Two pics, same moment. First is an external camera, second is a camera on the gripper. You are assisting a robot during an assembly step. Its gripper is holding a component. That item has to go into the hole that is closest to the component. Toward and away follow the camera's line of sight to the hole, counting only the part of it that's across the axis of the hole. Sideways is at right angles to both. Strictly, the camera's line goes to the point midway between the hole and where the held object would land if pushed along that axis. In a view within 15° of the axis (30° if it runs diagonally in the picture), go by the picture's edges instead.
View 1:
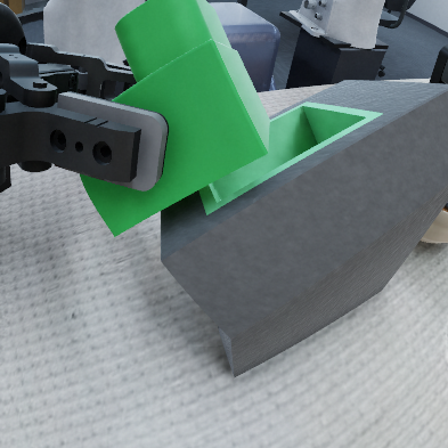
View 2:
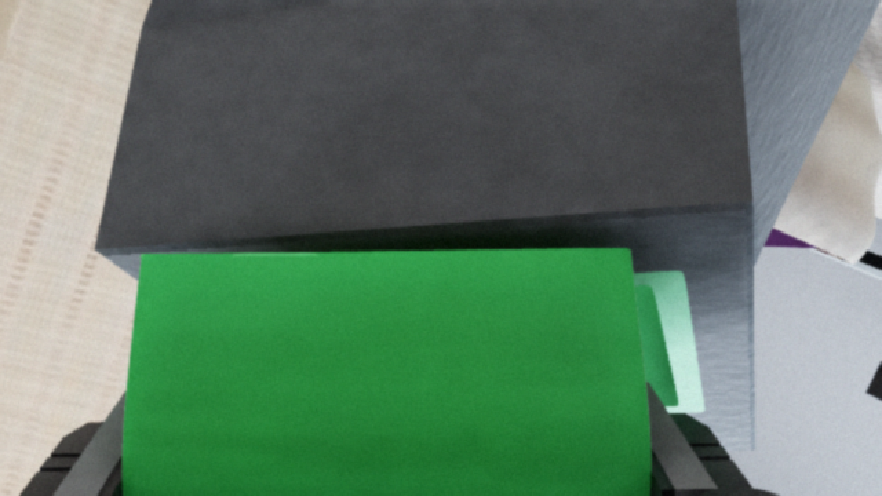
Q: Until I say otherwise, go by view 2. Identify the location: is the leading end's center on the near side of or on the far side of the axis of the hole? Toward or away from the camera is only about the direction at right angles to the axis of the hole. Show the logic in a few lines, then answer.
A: View 2: leading end at (390, 342), hole at (487, 361)
View 1: leading end at (200, 168), hole at (269, 141)
Let g be the gap along the axis, d the offset away from view 2's camera, and s the offset to the right in view 2
s ≈ -16.5 mm
In view 2 it looks -2.4 mm out along the axis: 0.95 g + 0.31 d + 0.01 s = -2.4
In view 1 it looks -29.7 mm across the axis (right is positive): 1.0 d + 0.09 s = -29.7
Solving: g = 6.9 mm, d = -28.2 mm
Answer: near side

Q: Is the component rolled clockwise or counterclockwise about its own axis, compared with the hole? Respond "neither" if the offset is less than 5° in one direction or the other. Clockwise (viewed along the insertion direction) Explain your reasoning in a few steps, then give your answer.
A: Across its leading end, its midline runs from (184, 344) to (592, 339)
Matched to the hole, that would run from (204, 366) to (593, 315)
So it's rolled about 17° clockwise
Answer: clockwise

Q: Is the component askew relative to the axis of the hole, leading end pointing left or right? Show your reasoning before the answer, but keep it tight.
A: Leading end at (390, 342)
20 mm back along its center line: (390, 470)
If it were straight, that would be at (380, 471)
The difference has a component of 10.7 px right
At about 6.84 px/mm, that's 10.7 / 6.84 = 1.6 mm
Its rear end leans asin(1.6 / 20) = 5° that way, so its leading end points left
Answer: left

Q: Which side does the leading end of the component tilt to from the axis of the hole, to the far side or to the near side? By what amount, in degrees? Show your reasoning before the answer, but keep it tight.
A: If it were straight, the component would be seen about 71° from end-on
It's seen about 68° from end-on
Its rear end leans 71 - 68 = 3° to the near side, so its leading end points to the far side
Answer: 3° to the far side
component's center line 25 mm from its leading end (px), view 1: (170, 112)
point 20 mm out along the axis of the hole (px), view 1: (251, 100)
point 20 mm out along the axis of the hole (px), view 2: (483, 471)
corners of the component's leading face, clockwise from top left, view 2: (135, 253), (632, 247), (565, 403), (218, 408)
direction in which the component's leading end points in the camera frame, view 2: [-0.03, -0.89, 0.45]
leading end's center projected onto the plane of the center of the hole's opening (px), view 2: (393, 300)
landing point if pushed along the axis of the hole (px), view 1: (208, 182)

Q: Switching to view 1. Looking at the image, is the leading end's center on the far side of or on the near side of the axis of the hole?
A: near side

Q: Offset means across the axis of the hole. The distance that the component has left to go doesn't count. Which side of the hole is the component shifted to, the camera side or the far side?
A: The camera side, 10.4 mm.
